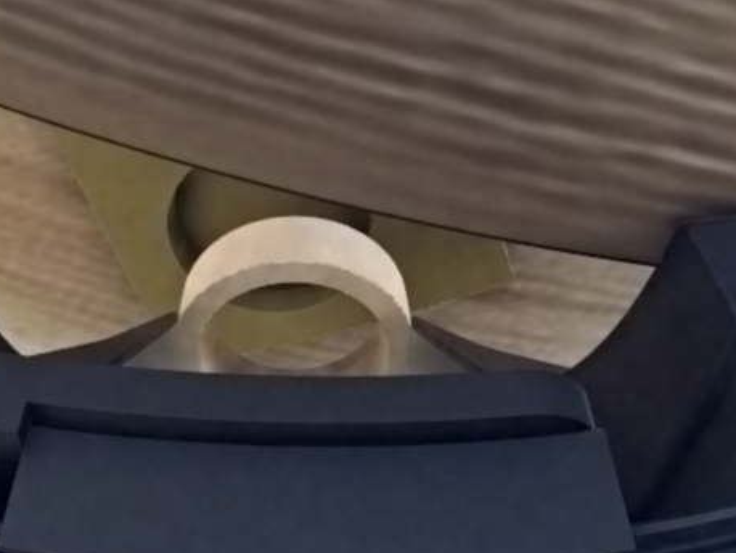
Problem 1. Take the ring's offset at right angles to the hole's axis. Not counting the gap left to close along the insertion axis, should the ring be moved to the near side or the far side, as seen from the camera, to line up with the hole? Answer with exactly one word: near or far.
far

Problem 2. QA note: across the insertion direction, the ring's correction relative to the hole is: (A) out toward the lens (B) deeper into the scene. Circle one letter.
B

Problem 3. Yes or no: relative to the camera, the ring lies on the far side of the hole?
No

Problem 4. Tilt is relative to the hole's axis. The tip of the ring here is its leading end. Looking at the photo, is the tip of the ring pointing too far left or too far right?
It's pointing too far left.

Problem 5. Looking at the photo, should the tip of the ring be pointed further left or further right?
It should be pointed further right.

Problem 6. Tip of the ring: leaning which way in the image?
Left

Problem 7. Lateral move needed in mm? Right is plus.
-7.4 mm

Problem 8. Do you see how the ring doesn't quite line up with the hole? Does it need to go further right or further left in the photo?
It needs to go further left.

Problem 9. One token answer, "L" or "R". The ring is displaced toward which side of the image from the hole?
R
